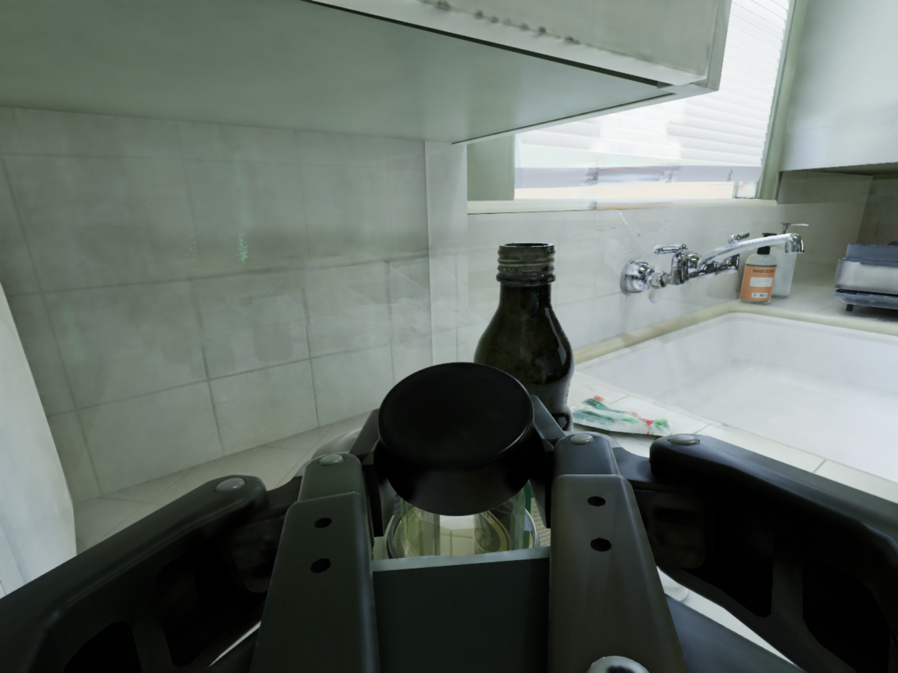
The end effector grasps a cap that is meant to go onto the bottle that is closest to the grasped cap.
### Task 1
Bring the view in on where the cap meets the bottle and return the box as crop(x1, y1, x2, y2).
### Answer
crop(330, 390, 570, 630)
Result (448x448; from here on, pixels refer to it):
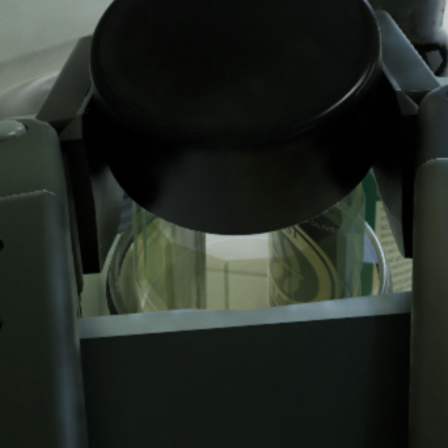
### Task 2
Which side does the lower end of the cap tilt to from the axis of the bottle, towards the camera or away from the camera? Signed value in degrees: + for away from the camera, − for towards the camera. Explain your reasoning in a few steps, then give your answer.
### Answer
If it were straight, the cap would be seen about 59° from end-on
It's seen about 43° from end-on
Its upper end leans 59 - 43 = 16° towards the camera, so its lower end points away from the camera
=> 16
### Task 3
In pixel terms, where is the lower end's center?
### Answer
(241, 113)
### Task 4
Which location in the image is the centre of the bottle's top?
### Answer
(247, 184)
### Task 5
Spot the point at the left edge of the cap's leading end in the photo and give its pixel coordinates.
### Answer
(103, 120)
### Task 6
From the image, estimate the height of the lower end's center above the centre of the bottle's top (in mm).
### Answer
12.0 mm
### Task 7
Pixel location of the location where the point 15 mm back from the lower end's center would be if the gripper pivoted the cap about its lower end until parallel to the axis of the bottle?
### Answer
(239, 19)
